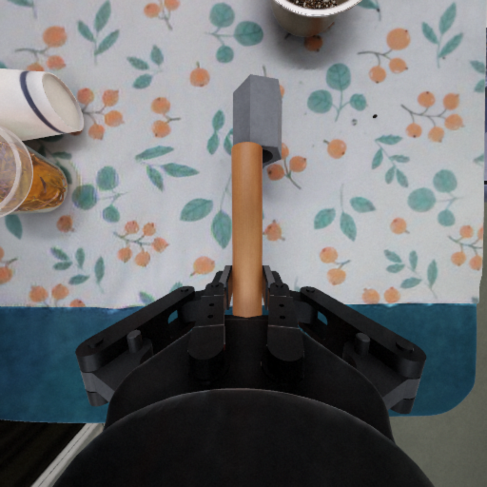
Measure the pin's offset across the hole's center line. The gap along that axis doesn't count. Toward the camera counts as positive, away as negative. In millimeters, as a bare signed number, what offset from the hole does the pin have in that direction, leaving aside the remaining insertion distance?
18.7

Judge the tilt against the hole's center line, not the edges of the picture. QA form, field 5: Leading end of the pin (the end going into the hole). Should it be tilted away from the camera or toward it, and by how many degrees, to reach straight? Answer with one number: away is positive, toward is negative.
5°

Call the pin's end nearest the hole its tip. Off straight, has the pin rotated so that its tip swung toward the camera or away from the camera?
Toward the camera

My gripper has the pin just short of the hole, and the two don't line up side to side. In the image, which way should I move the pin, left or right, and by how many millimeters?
Right, 9.5 mm

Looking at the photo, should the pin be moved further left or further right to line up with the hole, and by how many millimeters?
Further right, 9.5 mm

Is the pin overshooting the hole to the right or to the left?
left
